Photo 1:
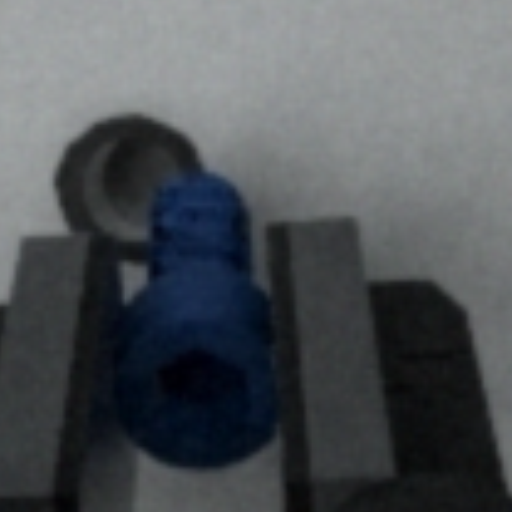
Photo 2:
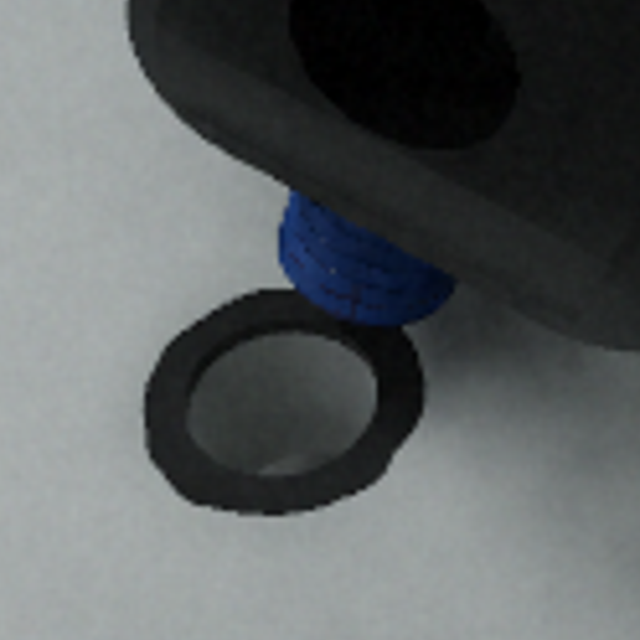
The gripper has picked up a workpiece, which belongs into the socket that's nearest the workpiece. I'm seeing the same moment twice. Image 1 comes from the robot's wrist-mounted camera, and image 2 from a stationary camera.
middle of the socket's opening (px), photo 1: [132, 189]
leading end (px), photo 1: [199, 216]
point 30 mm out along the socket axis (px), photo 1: [59, 229]
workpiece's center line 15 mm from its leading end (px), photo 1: [198, 304]
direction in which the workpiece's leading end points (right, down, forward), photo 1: [0.03, -0.43, 0.90]
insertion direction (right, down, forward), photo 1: [0.17, -0.08, 0.98]
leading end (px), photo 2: [364, 258]
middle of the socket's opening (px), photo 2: [278, 394]
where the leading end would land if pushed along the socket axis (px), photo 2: [376, 309]
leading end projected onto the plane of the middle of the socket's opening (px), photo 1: [205, 212]
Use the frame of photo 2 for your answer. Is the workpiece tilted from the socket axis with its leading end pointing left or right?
left
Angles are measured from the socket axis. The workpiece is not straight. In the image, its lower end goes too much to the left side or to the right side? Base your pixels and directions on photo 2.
left
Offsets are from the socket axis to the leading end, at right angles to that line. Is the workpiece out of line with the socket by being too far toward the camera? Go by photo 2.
No
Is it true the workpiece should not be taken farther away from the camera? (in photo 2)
Yes
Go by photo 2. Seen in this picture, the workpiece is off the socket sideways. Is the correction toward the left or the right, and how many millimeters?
Toward the left, 5.3 mm
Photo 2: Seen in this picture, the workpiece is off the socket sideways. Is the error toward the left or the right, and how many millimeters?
Toward the right, 5.3 mm
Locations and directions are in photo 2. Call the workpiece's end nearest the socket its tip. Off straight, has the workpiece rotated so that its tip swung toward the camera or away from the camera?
Away from the camera
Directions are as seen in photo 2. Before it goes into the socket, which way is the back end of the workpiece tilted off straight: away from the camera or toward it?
The back end is tilted 7° toward the camera.
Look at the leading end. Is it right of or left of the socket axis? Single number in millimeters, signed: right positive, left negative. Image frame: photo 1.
+6.2
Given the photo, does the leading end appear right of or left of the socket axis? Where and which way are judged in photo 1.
right
